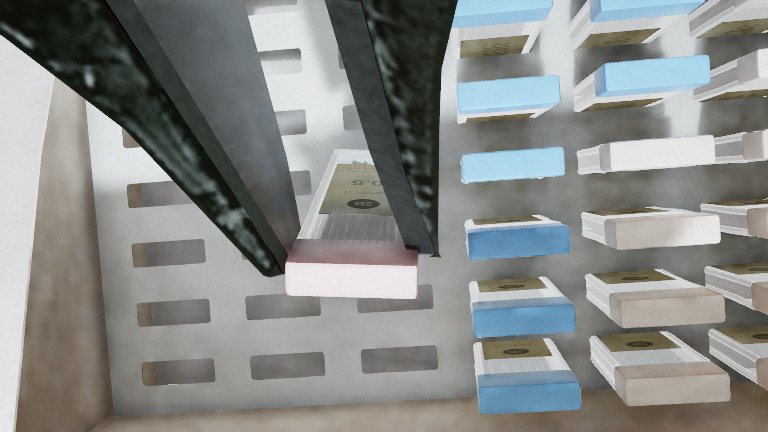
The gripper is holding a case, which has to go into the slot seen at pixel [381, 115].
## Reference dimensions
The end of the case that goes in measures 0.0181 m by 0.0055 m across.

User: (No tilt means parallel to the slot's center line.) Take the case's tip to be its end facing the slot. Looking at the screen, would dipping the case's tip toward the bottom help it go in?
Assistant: Yes
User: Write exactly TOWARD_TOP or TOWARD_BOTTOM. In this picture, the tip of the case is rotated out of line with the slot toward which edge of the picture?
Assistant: TOWARD_TOP
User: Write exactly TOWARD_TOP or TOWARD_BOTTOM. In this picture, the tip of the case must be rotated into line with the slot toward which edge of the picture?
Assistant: TOWARD_BOTTOM
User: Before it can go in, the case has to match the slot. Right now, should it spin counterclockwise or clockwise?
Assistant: counterclockwise
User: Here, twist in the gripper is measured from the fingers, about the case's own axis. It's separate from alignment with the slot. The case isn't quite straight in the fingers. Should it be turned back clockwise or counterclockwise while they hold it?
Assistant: It should be turned back counterclockwise, 12 degrees.
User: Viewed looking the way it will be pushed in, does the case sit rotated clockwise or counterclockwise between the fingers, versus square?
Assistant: clockwise
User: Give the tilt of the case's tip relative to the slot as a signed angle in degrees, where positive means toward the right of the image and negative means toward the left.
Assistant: -3°
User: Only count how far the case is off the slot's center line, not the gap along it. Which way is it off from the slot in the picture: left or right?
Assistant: Left
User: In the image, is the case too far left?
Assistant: Yes
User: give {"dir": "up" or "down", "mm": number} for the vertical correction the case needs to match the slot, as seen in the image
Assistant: {"dir": "up", "mm": 10.7}
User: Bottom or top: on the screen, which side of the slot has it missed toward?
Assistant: bottom
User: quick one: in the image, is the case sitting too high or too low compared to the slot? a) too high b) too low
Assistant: b
